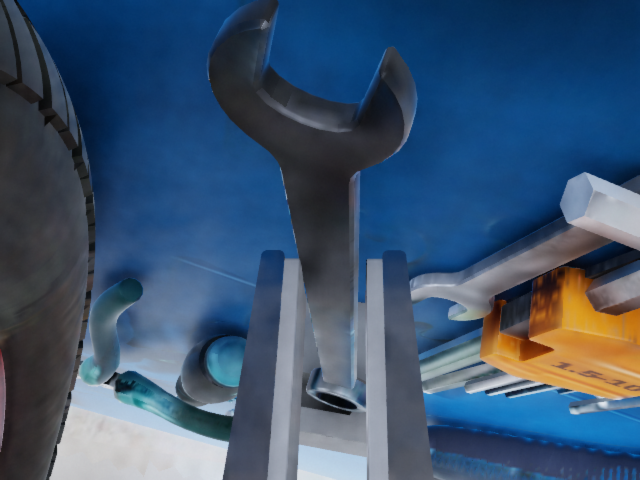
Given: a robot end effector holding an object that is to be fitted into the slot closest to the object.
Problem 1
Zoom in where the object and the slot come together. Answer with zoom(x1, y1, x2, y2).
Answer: zoom(260, 230, 470, 440)
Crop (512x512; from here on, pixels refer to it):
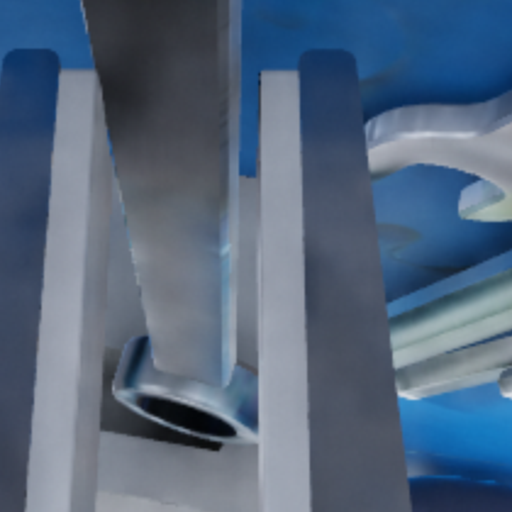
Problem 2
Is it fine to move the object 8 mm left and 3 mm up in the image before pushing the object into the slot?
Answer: No. Turn the object 6° counterclockwise, as seen from its tail end. Then make that move, and slide it straight in.
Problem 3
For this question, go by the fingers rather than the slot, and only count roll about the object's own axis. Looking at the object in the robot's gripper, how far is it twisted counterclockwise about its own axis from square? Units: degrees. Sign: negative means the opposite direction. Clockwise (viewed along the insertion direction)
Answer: -16
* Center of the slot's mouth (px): (141, 394)
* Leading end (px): (198, 410)
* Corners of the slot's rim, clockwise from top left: (63, 339), (237, 369), (223, 452), (45, 420)
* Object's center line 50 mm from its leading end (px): (184, 305)
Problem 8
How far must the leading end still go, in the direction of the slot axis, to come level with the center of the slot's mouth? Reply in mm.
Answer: Unclear when looking along the axis: roughly 0 to 14 mm. A side view would help.
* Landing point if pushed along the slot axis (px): (199, 417)
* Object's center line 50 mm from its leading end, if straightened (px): (177, 306)
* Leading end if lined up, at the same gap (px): (139, 387)
